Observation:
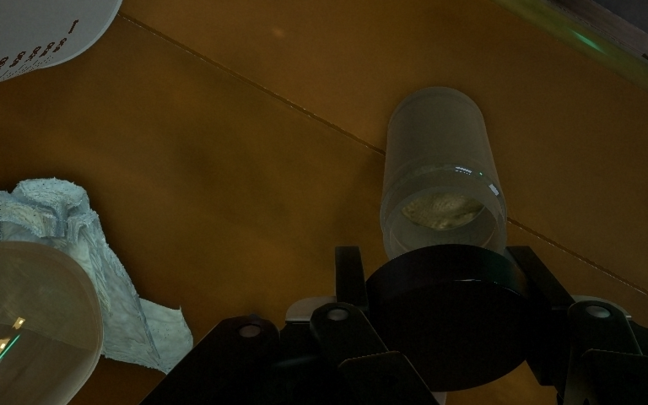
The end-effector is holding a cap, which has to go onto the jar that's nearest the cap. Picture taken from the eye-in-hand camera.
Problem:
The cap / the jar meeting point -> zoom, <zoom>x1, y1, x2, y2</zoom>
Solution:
<zoom>300, 95, 610, 405</zoom>
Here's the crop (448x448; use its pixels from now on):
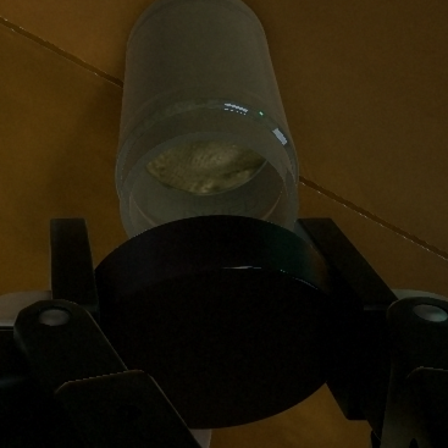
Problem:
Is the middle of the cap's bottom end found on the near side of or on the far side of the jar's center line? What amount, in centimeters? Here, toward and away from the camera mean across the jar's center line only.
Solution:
0.43 cm to the near side
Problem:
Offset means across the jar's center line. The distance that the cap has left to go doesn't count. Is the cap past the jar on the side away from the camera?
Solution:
No
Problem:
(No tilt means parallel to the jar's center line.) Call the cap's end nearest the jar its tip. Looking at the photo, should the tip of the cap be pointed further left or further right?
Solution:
It should be pointed further right.
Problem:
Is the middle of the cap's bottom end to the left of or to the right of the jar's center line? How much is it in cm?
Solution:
0.21 cm left
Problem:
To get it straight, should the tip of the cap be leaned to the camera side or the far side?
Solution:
Lean it 10° to the far side.
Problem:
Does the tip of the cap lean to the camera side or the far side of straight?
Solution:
It leans to the camera side, by 10°.
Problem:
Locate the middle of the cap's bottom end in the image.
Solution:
(203, 303)
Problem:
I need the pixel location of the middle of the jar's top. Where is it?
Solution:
(207, 208)
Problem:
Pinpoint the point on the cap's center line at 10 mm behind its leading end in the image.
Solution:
(212, 347)
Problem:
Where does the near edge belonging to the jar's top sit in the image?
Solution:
(202, 130)
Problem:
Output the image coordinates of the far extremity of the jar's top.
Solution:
(212, 278)
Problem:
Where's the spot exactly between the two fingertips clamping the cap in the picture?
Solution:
(185, 259)
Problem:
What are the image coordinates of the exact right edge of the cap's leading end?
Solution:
(329, 288)
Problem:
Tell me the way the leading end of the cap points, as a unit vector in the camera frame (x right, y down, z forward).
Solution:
[0.00, -0.63, 0.77]
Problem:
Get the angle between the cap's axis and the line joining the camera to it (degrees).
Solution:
50
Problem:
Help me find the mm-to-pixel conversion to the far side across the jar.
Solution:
3.8
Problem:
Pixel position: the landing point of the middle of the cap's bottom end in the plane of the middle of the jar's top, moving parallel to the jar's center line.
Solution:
(196, 192)
